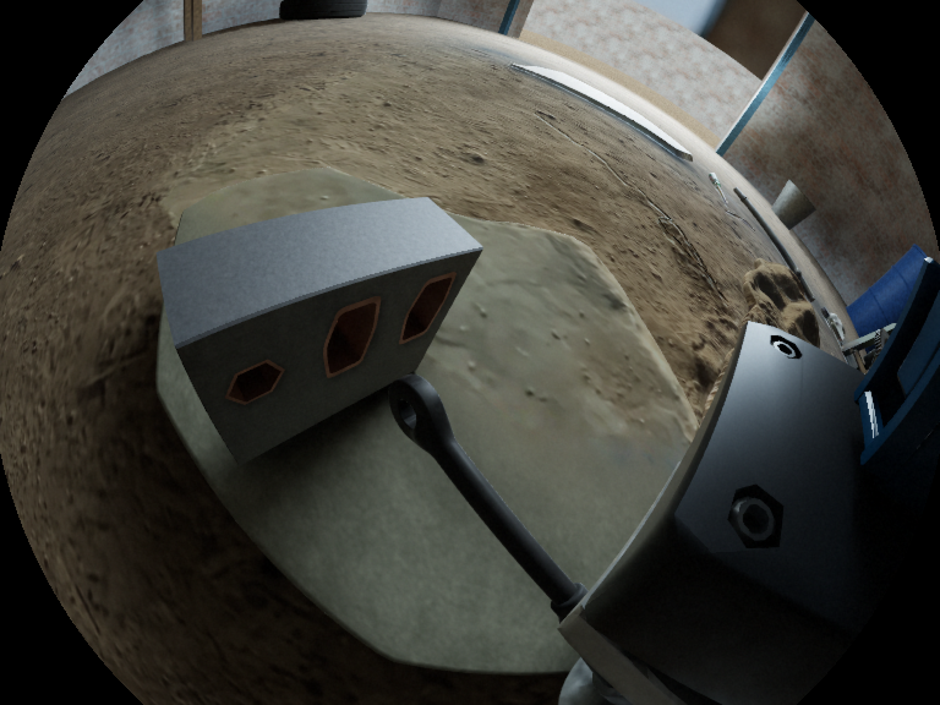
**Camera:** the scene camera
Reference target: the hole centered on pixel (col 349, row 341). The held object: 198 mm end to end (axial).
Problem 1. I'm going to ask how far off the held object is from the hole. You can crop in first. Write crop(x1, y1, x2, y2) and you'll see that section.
crop(250, 180, 630, 560)
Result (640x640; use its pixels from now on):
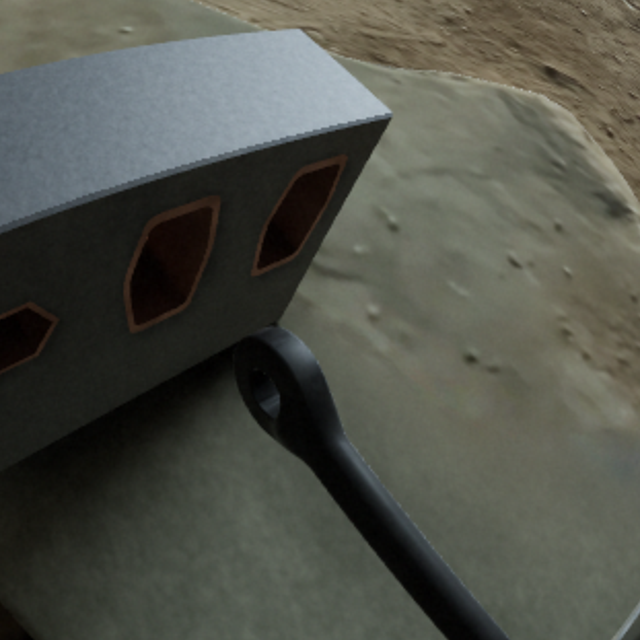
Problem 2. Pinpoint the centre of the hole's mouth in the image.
(168, 271)
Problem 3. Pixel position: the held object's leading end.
(247, 338)
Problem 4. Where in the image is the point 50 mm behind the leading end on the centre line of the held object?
(438, 591)
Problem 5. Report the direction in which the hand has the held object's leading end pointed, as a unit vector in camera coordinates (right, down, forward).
[-0.60, -0.77, 0.22]
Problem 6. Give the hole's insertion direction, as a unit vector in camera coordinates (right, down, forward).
[-0.65, -0.73, 0.22]
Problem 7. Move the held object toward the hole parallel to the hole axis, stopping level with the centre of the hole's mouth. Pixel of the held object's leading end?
(207, 286)
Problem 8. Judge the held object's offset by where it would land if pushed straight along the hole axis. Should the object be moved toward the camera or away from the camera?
toward the camera
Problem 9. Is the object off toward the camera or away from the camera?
away from the camera
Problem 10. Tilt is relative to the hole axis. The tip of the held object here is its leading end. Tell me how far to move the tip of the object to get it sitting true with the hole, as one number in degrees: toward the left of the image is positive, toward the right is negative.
3°
